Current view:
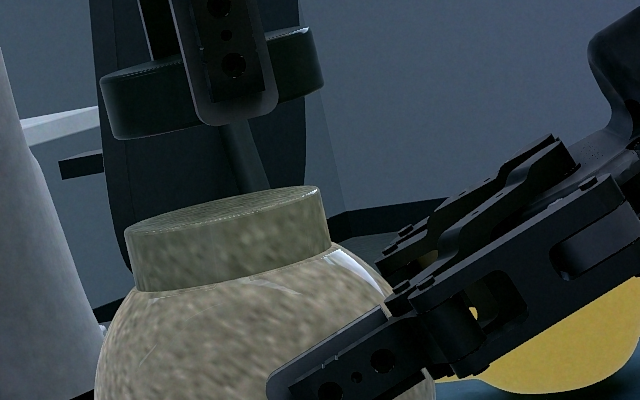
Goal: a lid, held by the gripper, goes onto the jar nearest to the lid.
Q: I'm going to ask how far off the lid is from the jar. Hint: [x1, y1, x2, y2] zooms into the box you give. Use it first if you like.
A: [0, 0, 350, 350]
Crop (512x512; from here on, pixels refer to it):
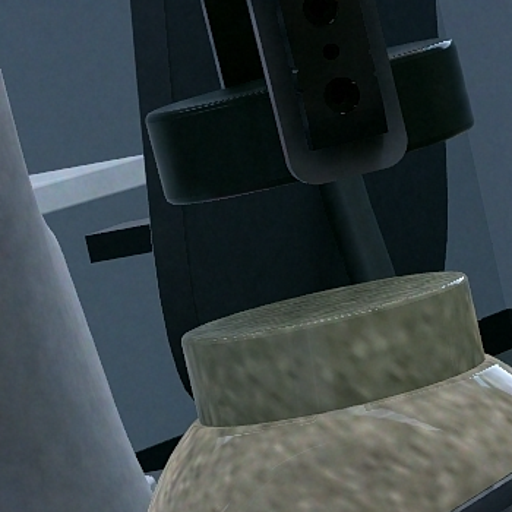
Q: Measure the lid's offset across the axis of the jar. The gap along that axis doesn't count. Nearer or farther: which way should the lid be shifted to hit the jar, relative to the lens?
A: Nearer
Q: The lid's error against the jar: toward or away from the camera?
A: Away
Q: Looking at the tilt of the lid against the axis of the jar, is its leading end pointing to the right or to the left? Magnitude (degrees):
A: right, 1.7°
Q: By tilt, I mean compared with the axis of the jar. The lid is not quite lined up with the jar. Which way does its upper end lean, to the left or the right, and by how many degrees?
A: To the left, 1.7°
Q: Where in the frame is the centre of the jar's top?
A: (323, 304)
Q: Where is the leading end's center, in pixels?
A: (321, 165)
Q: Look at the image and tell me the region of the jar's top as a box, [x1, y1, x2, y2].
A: [179, 270, 463, 340]
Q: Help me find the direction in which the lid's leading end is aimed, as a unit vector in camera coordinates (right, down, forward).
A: [0.24, 0.96, 0.11]
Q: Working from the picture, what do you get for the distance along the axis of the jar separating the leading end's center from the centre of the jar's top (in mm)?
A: 24.4 mm
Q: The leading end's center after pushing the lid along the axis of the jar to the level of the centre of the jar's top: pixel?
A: (349, 289)
